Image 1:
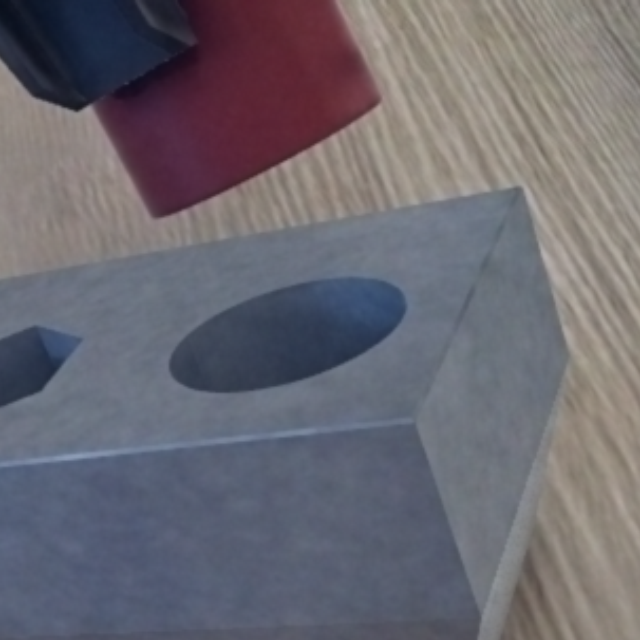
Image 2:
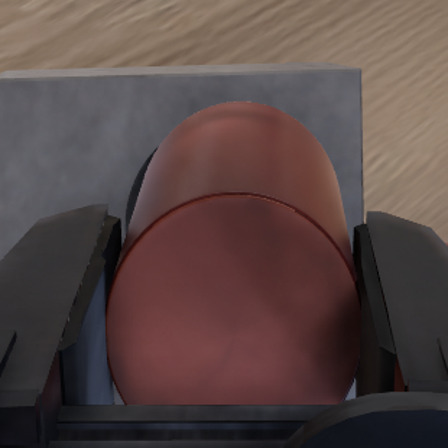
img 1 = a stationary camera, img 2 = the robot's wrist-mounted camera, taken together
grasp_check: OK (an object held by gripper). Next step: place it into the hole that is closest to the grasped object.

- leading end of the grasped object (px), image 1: (266, 161)
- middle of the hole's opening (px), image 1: (285, 332)
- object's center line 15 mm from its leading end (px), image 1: (221, 74)
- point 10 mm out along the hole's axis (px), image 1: (265, 280)
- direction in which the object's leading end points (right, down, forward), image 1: [0.47, 0.86, 0.22]
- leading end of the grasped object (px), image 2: (240, 213)
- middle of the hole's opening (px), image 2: (213, 224)
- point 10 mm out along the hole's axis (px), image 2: (218, 235)
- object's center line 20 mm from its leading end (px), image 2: (239, 265)
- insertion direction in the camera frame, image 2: [-0.15, -0.04, 0.99]
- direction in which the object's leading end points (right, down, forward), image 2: [-0.02, -0.26, 0.97]
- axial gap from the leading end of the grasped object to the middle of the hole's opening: 30.9 mm
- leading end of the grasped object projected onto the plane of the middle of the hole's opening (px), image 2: (222, 184)
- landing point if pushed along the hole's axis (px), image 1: (327, 332)
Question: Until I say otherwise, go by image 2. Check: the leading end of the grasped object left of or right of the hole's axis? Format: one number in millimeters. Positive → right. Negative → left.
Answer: 1.7
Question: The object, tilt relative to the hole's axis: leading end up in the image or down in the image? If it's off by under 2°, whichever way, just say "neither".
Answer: up
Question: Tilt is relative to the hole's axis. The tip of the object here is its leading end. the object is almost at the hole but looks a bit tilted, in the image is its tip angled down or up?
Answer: its tip is angled up.
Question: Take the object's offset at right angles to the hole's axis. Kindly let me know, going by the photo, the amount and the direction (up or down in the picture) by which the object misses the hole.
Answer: Up, 8.5 mm
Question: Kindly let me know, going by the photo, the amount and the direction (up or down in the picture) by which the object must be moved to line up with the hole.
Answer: Down, 8.5 mm
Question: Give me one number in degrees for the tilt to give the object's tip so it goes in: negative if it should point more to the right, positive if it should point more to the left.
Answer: +7°
